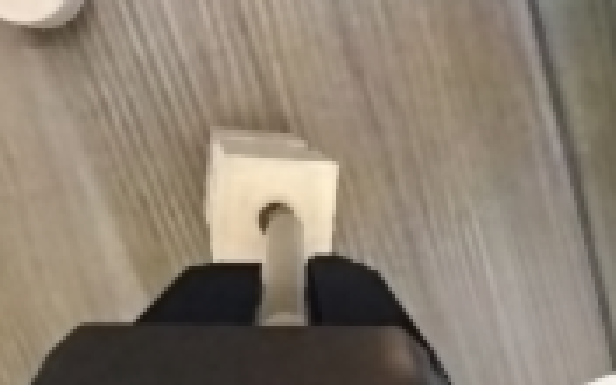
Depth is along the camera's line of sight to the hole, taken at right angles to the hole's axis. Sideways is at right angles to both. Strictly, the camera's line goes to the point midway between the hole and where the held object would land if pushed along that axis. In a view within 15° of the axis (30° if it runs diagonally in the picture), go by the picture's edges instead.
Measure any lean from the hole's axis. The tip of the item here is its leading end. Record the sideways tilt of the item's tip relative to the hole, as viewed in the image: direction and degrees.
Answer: Right, 12°

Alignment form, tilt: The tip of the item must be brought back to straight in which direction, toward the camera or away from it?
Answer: The tip must be brought back 2° away from the camera.

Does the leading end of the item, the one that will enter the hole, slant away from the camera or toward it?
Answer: toward
